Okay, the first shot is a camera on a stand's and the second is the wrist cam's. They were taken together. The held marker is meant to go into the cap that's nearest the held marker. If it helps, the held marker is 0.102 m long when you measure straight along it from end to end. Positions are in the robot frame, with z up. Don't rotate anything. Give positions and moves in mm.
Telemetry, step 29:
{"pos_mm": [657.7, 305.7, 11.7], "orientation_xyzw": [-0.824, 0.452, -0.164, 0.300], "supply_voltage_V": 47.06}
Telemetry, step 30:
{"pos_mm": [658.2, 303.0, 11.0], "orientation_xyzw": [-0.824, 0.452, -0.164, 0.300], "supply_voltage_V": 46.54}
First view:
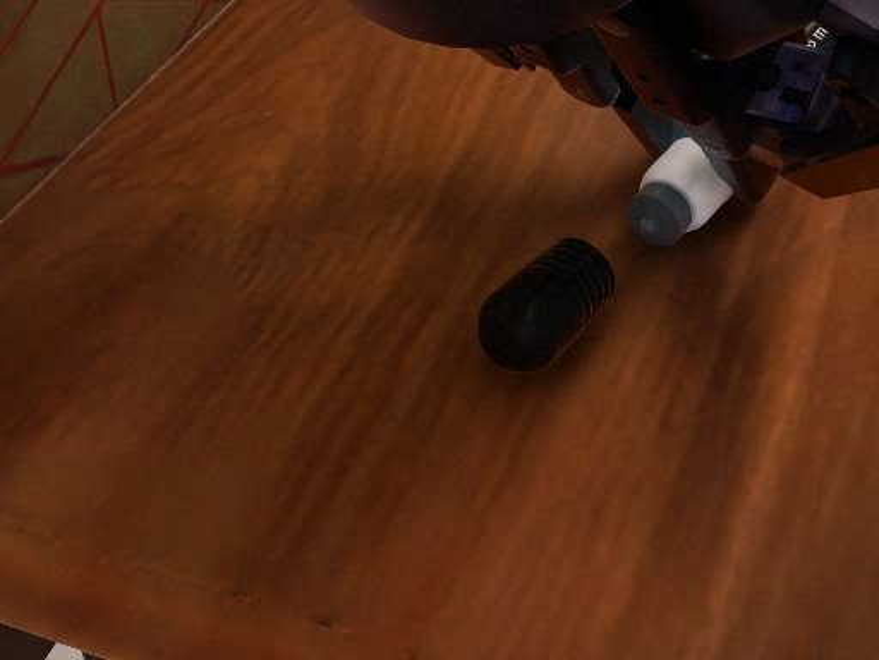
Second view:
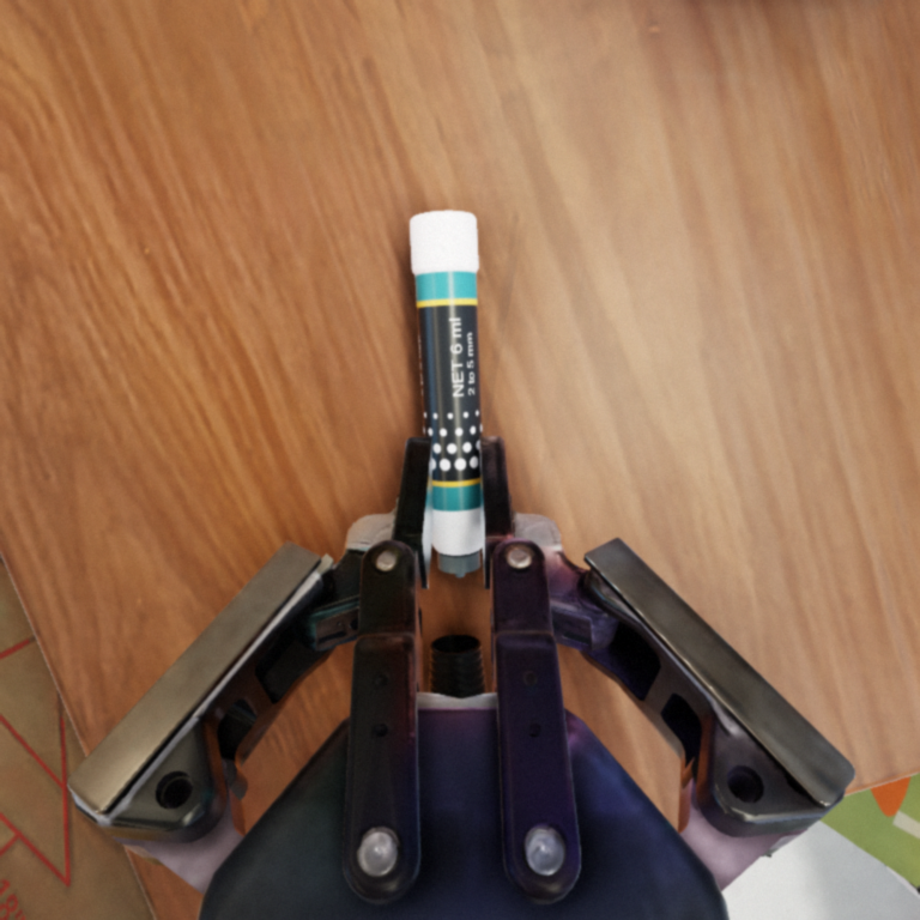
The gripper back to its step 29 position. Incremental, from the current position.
[-0.5, 2.7, 0.7]
